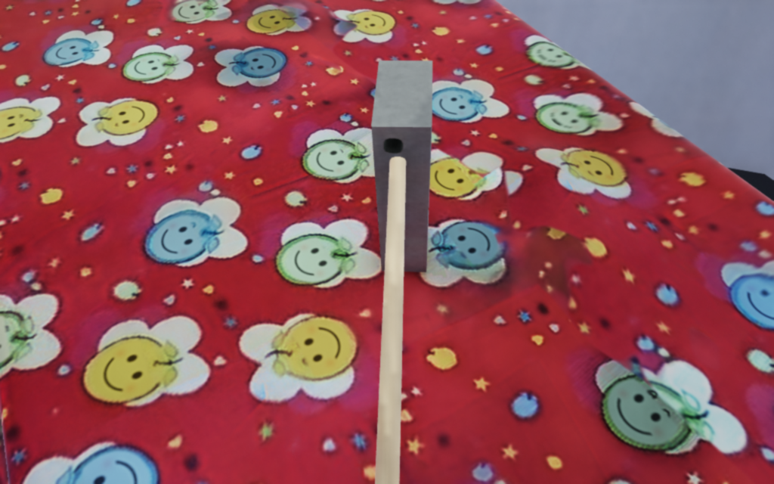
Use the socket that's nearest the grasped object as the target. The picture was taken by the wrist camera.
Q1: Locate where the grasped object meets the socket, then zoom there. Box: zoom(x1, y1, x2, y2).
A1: zoom(310, 60, 480, 230)
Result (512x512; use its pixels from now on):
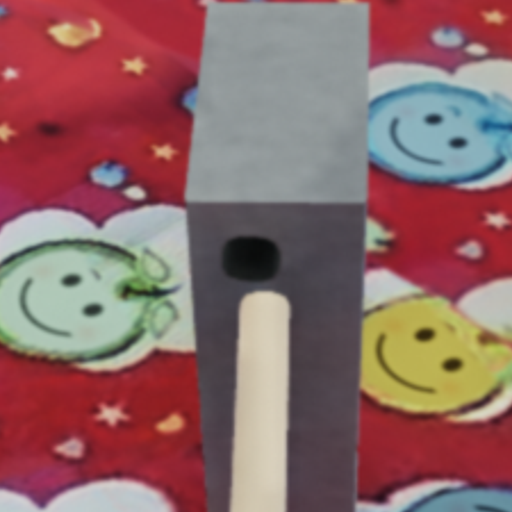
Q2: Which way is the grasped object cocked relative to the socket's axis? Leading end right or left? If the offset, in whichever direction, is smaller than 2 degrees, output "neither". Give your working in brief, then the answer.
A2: Leading end at [264, 306]
20 mm back along its center line: [259, 460]
If it were straight, that would be at [254, 462]
The difference has a component of 5.0 px right
At about 11.41 px/mm, that's 5.0 / 11.41 = 0.4 mm
Its back end leans asin(0.4 / 20) = 1° that way, so its leading end points left
Final answer: neither
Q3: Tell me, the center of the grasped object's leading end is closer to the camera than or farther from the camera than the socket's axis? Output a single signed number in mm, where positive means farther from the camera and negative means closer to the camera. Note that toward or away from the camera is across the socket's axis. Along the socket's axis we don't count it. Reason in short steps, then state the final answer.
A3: Leading end at [264, 306], socket at [250, 259]
Gap along the axis ≈ 10.1 mm
Pushed straight in, it lands at [269, 237]
Its miss has a component of 23.3 px closer to the camera
Scale that way ≈ 7.71 px/mm
Offset = 23.3 / 7.71 = 3.0 mm
Final answer: -3.0
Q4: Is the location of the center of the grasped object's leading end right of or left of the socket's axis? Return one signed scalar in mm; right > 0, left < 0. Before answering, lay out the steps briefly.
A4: Leading end at [264, 306], socket at [250, 259]
Gap along the axis ≈ 10.1 mm
Pushed straight in, it lands at [269, 237]
Its miss has a component of 16.9 px right
Scale that way ≈ 10.01 px/mm
Offset = 16.9 / 10.01 = 1.7 mm
Final answer: 1.7
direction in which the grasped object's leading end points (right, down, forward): [0.04, -0.77, 0.64]
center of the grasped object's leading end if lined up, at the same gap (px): [245, 328]
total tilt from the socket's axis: 2 degrees
